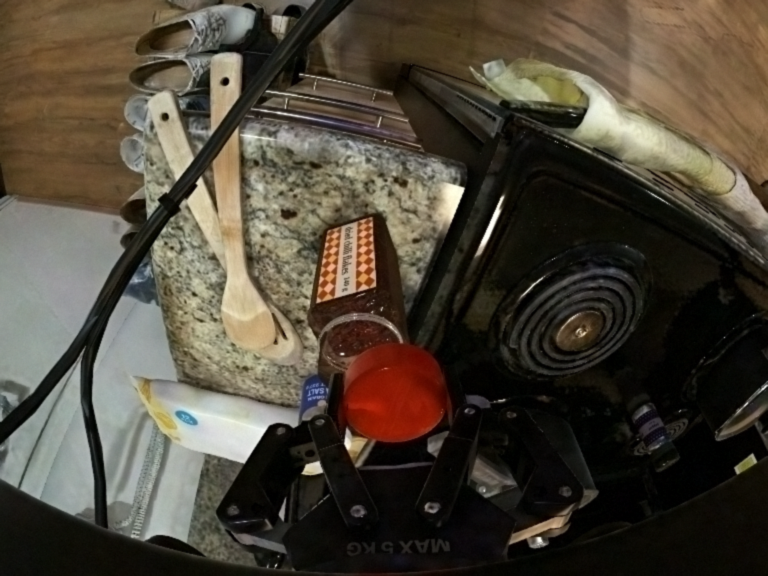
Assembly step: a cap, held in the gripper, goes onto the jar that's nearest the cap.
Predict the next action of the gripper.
Tilt the cap's back end 16° away from the camera, pivoting on its leading end. Move the cap 19 mm left. Then push it straight on.
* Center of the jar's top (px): (360, 373)
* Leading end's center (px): (393, 383)
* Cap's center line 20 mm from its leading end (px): (395, 406)
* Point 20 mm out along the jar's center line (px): (360, 401)
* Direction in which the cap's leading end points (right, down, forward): [-0.02, -0.37, 0.93]
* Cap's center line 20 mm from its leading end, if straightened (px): (396, 412)
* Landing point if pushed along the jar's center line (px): (392, 372)
